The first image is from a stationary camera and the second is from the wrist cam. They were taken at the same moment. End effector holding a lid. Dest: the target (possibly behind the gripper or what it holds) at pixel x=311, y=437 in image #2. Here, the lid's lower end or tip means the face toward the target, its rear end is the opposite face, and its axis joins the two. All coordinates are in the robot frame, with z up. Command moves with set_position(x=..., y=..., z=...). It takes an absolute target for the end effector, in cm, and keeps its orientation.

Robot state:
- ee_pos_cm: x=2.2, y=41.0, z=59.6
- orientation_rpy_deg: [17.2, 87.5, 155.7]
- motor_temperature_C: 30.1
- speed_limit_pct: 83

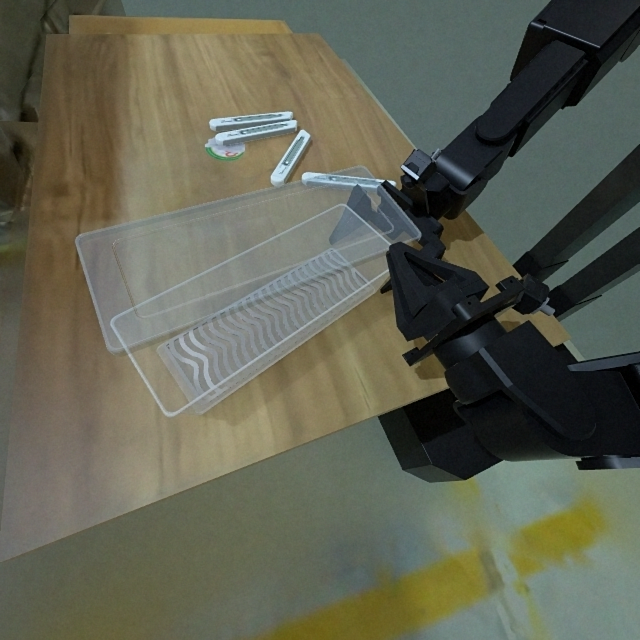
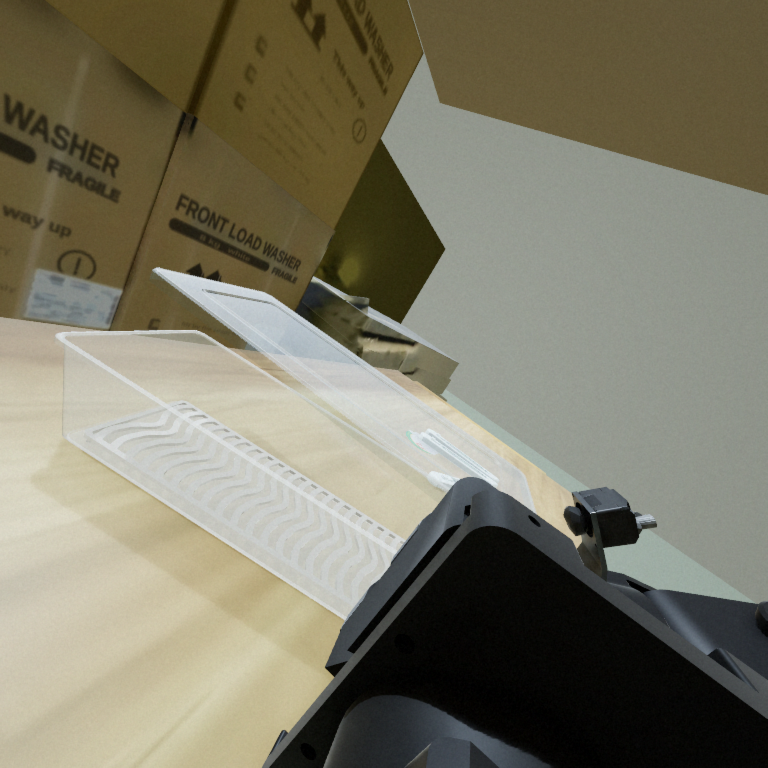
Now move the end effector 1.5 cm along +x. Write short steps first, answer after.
Now at x=2.2, y=41.0, z=59.6
Move by x=1.5, y=0.0, z=0.0
x: 2.2 + 1.5 = 3.7
y: 41.0 + 0.0 = 41.0
z: 59.6 + 0.0 = 59.6
Answer: set_position(x=3.7, y=41.0, z=59.6)
